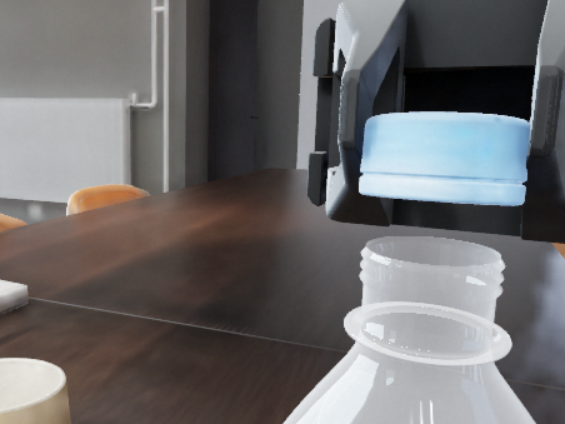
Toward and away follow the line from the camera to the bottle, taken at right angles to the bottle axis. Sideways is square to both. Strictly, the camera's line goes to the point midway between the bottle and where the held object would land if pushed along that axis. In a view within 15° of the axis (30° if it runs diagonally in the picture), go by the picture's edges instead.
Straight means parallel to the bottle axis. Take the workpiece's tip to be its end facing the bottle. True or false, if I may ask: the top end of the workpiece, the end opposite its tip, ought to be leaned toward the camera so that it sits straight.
True
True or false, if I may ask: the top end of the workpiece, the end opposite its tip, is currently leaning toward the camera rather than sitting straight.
False
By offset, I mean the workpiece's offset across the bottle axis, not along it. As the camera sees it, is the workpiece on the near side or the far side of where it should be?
the far side
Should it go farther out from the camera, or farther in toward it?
Farther in toward the camera, 2.3 mm.
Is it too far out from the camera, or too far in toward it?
Too far out from the camera, 2.3 mm.
